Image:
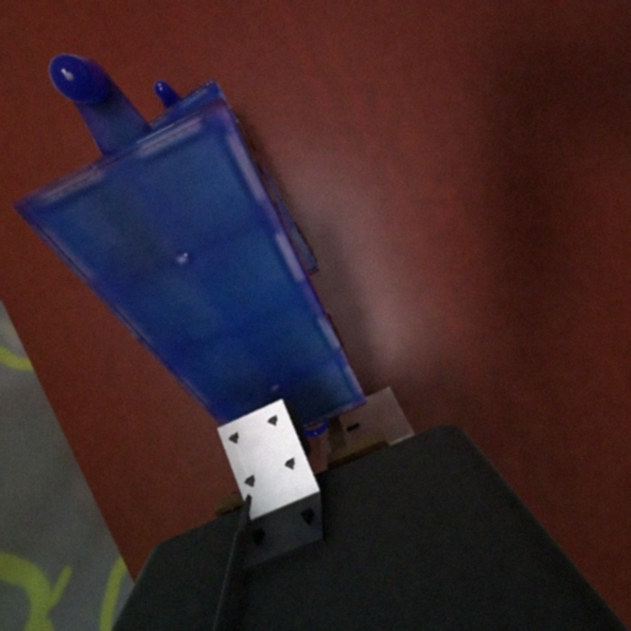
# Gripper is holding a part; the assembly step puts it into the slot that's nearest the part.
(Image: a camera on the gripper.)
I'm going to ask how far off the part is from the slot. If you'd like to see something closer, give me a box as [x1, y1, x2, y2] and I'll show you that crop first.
[210, 300, 420, 510]
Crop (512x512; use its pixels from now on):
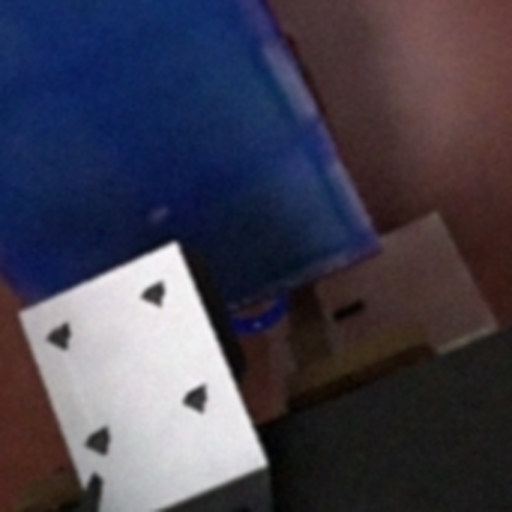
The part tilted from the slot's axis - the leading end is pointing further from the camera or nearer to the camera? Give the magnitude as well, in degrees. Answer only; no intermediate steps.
Further, 15 deg
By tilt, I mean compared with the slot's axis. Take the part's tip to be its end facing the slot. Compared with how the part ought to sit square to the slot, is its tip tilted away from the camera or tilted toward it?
Away from the camera
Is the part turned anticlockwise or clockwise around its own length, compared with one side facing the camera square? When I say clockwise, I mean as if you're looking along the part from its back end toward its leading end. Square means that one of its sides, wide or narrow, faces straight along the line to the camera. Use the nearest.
Clockwise
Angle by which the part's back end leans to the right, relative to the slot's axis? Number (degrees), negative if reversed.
0
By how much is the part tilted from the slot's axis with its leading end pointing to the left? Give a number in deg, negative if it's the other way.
0
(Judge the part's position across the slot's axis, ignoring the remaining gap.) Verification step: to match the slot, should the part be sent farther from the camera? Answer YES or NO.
YES
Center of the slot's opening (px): (326, 321)
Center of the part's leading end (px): (264, 327)
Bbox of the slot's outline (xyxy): [291, 300, 362, 341]
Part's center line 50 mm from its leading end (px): (181, 203)
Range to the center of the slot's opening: 23.3 cm
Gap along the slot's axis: 1.72 cm
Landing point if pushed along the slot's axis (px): (295, 373)
